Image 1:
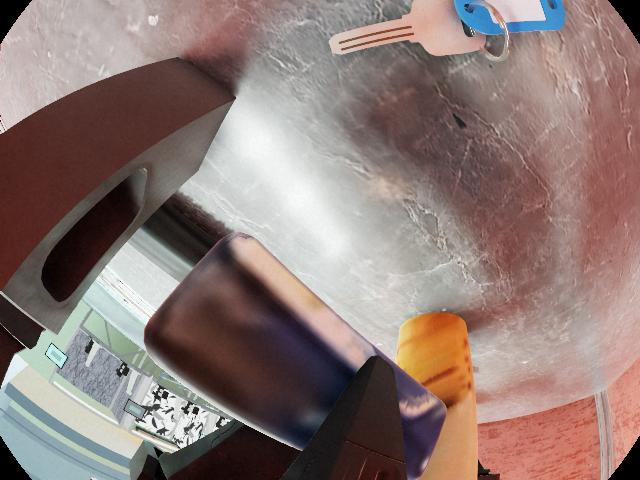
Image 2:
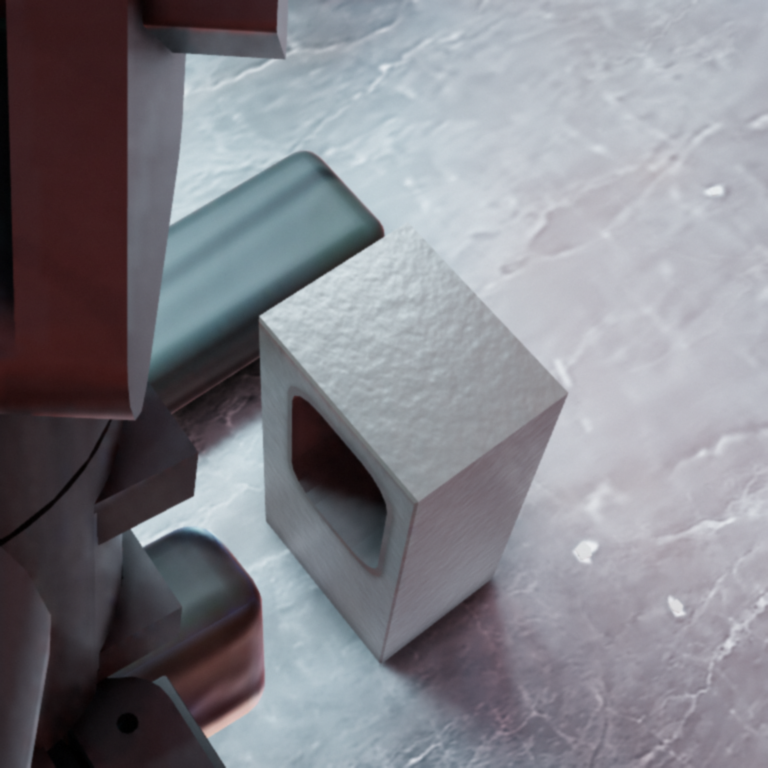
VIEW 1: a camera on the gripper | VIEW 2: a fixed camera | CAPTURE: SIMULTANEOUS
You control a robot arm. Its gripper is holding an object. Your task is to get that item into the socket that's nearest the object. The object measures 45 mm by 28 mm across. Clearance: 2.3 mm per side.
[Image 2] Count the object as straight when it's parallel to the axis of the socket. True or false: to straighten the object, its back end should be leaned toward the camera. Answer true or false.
false
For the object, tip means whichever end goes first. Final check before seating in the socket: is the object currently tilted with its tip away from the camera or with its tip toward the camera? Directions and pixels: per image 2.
It is tilted with its tip 7° away from the camera.
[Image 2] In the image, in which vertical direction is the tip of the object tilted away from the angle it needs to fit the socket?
Down
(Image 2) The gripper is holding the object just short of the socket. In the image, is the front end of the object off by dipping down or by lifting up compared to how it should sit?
down
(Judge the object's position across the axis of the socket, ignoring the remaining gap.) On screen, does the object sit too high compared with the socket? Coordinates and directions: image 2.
No
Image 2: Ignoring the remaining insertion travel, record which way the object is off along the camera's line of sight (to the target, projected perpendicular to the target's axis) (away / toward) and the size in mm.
Toward, 1 mm
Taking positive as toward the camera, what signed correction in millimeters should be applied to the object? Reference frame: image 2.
-1 mm
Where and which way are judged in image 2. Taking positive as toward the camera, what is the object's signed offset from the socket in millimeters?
+1 mm
